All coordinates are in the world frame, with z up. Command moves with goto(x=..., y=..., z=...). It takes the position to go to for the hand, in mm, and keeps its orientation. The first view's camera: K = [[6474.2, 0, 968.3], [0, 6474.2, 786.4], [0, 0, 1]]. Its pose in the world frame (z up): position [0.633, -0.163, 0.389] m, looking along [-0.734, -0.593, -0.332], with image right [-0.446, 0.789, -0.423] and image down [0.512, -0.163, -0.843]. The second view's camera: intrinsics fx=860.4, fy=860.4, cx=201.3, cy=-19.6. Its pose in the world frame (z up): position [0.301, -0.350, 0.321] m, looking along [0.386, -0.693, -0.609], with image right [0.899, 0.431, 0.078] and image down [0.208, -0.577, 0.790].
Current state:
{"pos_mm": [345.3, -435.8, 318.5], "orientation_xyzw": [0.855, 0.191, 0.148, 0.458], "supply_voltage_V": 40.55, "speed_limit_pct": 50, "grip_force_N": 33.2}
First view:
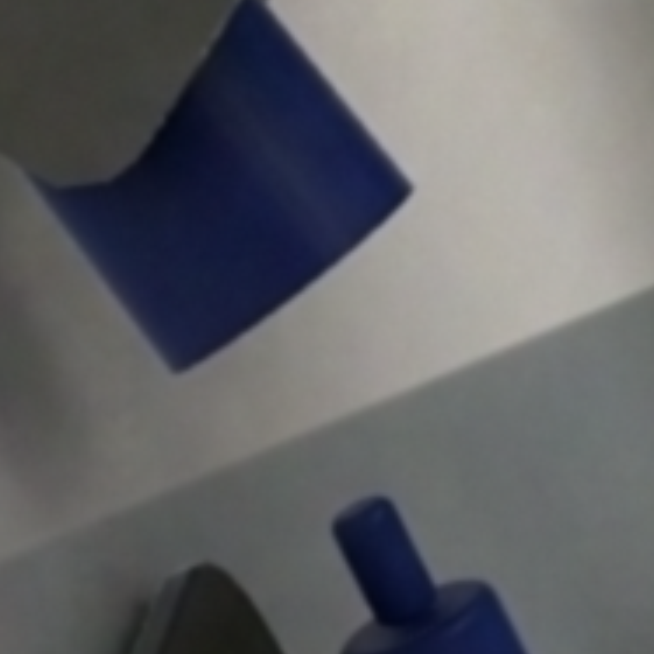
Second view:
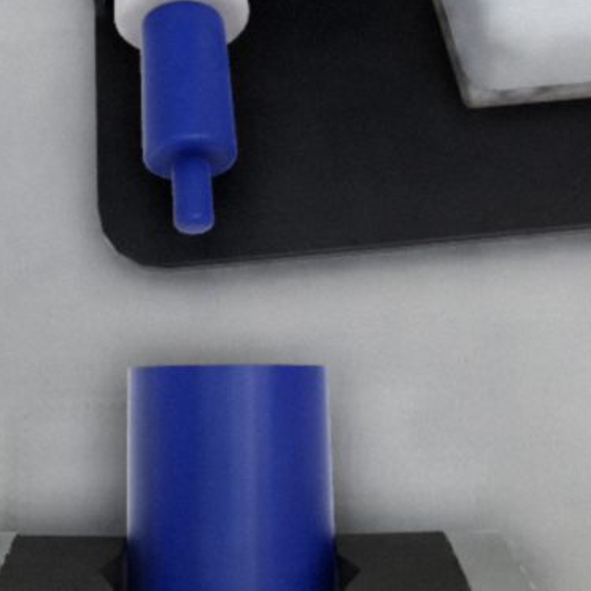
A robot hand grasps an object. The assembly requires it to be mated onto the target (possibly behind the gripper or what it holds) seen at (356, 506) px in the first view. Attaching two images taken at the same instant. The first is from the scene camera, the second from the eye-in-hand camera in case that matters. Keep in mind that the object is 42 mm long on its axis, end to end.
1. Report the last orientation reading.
[0.855, 0.191, 0.148, 0.458]

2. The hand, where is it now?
[345.3, -435.8, 318.5]
